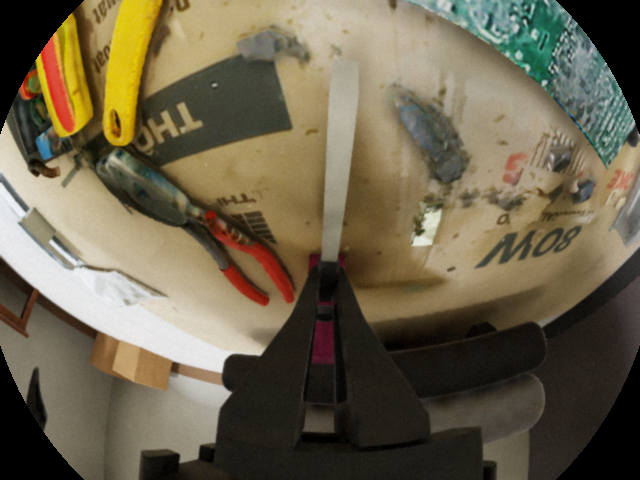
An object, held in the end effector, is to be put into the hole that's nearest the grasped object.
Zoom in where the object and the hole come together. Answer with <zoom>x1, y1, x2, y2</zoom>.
<zoom>280, 260, 380, 360</zoom>
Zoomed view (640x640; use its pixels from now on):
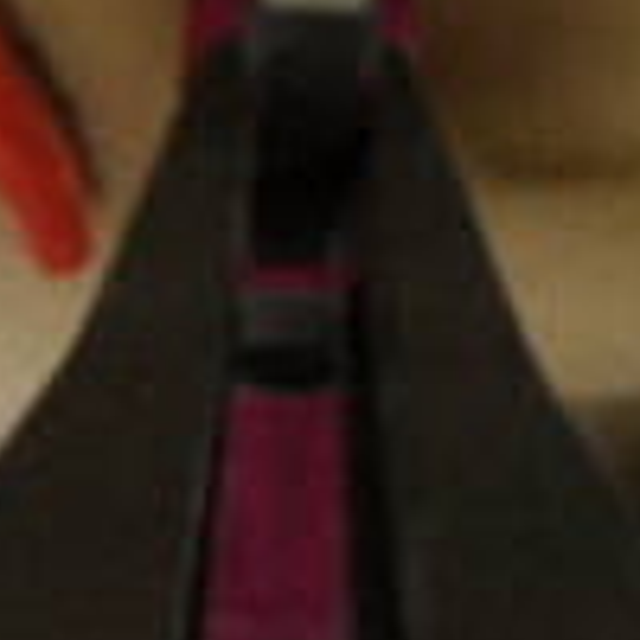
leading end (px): (290, 242)
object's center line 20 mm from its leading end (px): (301, 132)
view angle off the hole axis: 21 degrees
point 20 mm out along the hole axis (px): (286, 259)
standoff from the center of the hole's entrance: 19.0 mm
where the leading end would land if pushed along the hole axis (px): (284, 322)
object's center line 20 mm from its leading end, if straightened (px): (298, 131)

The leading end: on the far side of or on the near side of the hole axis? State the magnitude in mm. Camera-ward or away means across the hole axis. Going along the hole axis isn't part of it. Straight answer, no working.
far side, 2.1 mm

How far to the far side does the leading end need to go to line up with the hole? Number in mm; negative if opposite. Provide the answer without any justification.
-2.1
